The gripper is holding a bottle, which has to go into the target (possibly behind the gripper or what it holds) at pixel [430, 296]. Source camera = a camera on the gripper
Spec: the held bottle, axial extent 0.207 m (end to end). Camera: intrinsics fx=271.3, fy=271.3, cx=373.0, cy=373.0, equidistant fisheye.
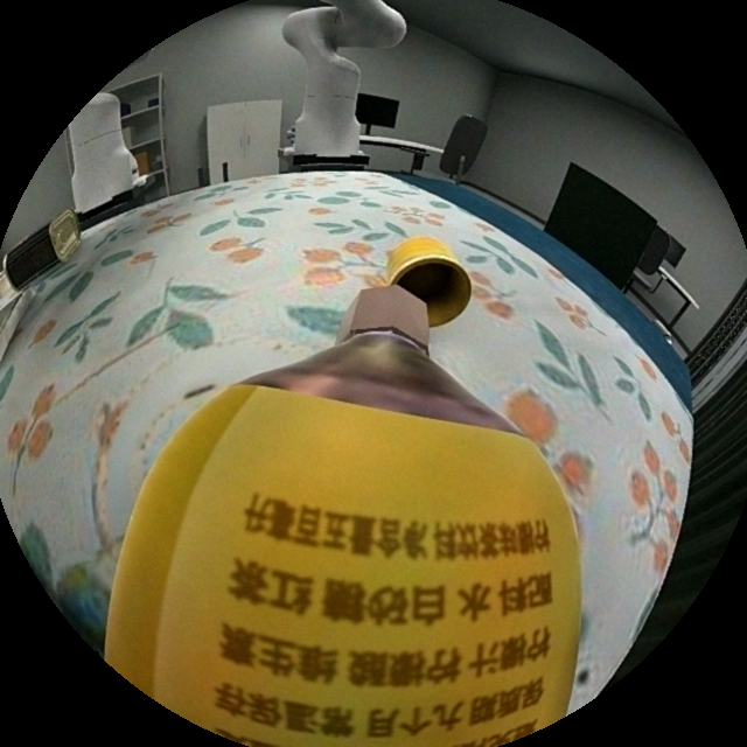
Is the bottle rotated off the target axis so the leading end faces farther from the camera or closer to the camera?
farther

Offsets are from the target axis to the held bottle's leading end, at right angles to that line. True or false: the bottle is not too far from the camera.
True

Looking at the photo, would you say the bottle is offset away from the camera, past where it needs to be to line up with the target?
No

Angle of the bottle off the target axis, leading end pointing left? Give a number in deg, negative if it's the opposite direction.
-8

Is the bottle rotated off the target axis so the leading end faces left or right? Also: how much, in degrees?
8° right

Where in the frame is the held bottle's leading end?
(387, 321)

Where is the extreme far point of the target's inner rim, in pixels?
(434, 323)

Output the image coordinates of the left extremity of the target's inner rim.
(393, 303)

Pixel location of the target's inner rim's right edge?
(467, 289)

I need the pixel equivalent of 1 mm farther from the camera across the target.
2.2

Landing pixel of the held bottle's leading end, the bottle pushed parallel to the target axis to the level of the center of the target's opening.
(384, 289)

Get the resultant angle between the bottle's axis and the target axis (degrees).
9
